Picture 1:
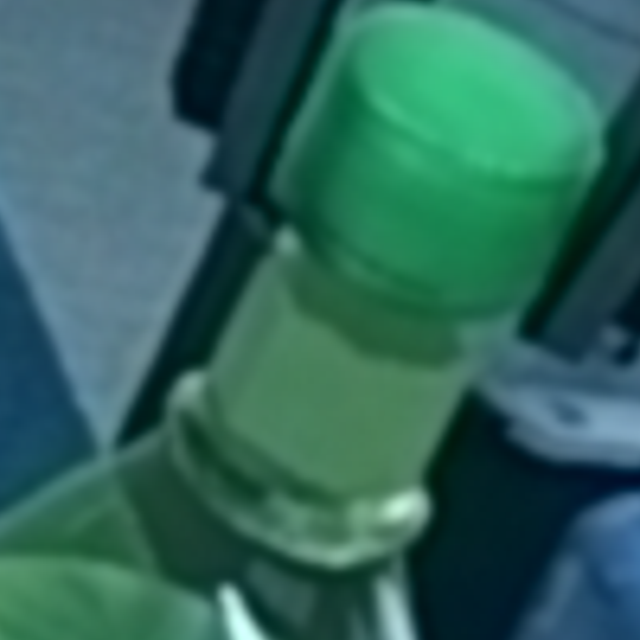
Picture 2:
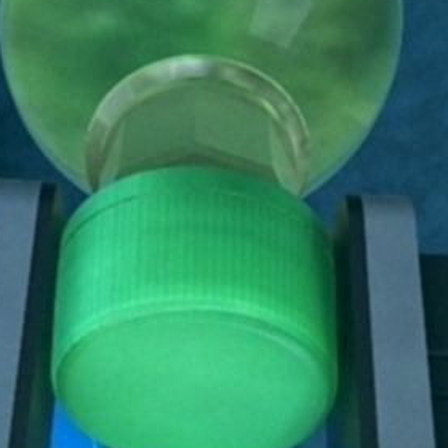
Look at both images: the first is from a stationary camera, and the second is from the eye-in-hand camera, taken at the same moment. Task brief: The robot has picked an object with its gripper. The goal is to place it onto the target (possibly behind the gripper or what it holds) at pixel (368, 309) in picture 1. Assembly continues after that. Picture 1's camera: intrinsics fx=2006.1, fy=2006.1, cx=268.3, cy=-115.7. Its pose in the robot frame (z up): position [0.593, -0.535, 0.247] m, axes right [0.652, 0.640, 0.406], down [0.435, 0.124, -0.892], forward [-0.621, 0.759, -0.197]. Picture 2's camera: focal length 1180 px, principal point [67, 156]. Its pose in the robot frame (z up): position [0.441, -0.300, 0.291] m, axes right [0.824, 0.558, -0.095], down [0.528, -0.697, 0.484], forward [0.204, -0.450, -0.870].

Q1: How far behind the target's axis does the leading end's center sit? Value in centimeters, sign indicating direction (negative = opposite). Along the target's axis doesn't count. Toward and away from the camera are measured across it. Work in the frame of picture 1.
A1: 0.3
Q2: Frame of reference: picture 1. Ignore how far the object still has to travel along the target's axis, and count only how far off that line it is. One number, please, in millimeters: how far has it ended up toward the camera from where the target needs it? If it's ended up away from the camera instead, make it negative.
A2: -3 mm
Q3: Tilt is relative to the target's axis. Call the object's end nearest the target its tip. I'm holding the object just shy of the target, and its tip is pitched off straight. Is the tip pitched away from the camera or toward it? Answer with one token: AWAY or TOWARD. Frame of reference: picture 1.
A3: AWAY
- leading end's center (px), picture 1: [407, 222]
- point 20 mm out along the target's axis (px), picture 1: [449, 145]
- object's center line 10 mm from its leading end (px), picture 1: [443, 150]
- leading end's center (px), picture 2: [194, 260]
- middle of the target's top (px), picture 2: [195, 235]
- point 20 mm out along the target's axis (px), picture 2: [195, 337]
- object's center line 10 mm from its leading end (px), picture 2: [193, 331]
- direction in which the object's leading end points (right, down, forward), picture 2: [0.09, -0.70, 0.71]
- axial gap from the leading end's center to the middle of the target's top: 1.0 cm
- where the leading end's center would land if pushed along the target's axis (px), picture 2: [194, 215]
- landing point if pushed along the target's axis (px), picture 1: [369, 299]
